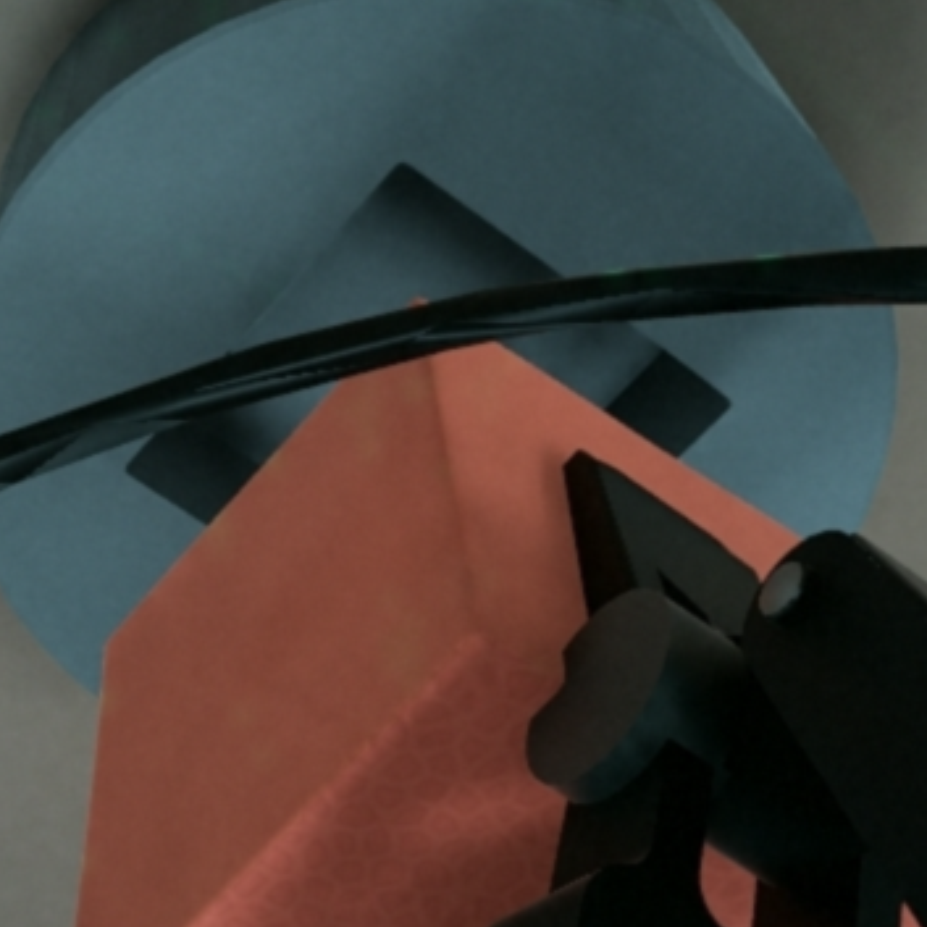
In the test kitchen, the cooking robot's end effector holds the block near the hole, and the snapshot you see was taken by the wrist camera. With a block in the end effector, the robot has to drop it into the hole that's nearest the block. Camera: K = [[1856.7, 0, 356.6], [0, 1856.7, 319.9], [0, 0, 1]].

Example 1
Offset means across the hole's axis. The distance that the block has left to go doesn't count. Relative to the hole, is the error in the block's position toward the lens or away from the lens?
Toward the lens
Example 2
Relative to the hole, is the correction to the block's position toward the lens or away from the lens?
Away from the lens
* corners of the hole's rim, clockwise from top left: (404,152), (735,402), (448,680), (120,471)
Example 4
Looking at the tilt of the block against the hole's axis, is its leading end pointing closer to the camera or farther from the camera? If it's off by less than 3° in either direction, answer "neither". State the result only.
neither
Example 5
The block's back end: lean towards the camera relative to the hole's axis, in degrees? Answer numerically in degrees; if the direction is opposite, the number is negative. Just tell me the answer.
-1
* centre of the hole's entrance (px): (428,436)
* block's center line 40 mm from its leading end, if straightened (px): (497,832)
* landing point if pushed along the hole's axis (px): (425,411)
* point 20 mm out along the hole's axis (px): (441,516)
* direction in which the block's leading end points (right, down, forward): [-0.06, -0.49, 0.87]
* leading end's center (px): (456,594)
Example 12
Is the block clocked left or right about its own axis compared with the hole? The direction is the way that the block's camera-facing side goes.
left
